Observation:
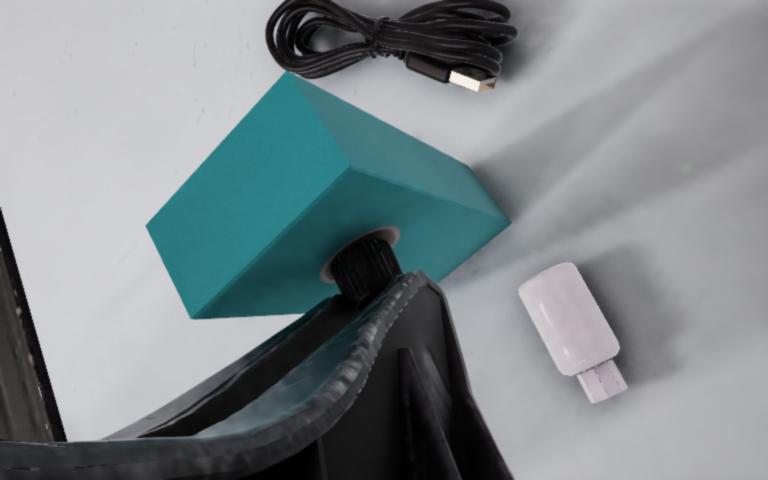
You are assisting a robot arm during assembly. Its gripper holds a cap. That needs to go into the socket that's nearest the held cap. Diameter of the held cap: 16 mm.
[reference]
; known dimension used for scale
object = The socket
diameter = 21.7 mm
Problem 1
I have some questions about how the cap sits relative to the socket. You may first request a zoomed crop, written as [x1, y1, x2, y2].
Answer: [270, 160, 450, 340]
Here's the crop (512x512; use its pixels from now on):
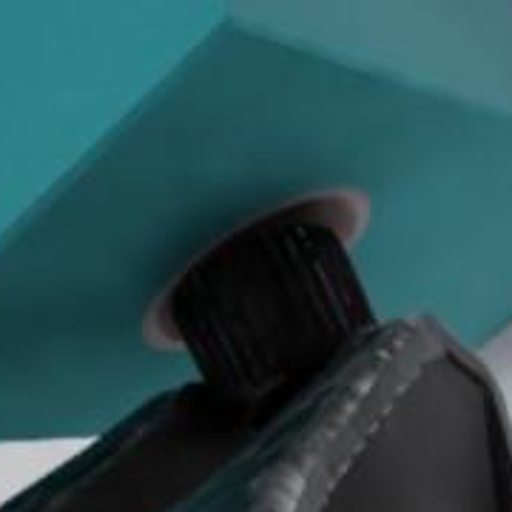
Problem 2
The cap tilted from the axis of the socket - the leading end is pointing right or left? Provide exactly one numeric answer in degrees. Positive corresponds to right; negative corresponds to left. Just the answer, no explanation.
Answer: 6
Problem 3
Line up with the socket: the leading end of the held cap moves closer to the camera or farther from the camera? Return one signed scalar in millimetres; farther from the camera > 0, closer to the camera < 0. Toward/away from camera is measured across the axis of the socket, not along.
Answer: 9
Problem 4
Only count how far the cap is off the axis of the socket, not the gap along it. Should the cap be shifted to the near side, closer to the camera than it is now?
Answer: No
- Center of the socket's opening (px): (258, 271)
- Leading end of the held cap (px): (253, 272)
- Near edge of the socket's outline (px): (234, 233)
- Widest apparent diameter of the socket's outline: 234 px
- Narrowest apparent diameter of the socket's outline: 82 px
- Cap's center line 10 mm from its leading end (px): (301, 371)
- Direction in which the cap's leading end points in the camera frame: [-0.42, -0.83, 0.37]
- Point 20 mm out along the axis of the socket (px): (372, 449)
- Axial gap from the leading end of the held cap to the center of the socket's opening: 3 mm
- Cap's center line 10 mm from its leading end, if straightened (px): (312, 365)
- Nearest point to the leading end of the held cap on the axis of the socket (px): (276, 299)
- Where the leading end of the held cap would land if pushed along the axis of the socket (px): (233, 242)
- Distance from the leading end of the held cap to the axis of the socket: 9 mm
